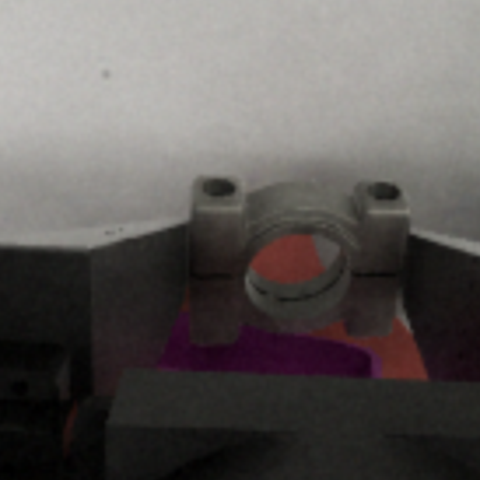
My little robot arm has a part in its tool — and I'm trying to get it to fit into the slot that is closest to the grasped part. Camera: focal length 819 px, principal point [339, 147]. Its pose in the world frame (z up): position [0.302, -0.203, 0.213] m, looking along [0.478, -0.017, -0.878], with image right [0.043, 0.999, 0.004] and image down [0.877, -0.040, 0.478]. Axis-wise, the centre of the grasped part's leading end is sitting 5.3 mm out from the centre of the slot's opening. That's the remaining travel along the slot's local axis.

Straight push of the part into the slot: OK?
Not yet. Tilt the part's back end 9 degrees right, pivoting on its leading end. Twist it 8 degrees clockwise, as seen from its back end. Shift the part 3.2 mm left and 6.0 mm closer to the camera. Then guide it straight in.

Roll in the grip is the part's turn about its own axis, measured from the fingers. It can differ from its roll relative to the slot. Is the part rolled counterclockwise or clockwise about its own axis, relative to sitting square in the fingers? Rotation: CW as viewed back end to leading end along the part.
counterclockwise

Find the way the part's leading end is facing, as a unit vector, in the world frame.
[0.99, -0.15, 0.02]

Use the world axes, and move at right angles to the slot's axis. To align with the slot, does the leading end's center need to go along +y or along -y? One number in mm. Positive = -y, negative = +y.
3.8

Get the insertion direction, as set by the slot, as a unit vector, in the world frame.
[0.95, -0.30, 0.00]

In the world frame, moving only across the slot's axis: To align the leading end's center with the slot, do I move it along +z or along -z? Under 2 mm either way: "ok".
+z

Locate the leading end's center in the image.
[288, 327]

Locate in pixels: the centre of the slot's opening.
[266, 356]

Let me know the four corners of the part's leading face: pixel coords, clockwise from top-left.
[189, 311], [379, 307], [390, 343], [188, 349]

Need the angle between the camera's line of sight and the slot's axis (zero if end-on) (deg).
47

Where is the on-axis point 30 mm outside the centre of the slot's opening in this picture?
[295, 257]

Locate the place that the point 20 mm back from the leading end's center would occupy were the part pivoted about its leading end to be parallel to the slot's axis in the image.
[308, 262]

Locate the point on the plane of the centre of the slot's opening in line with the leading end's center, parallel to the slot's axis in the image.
[283, 343]
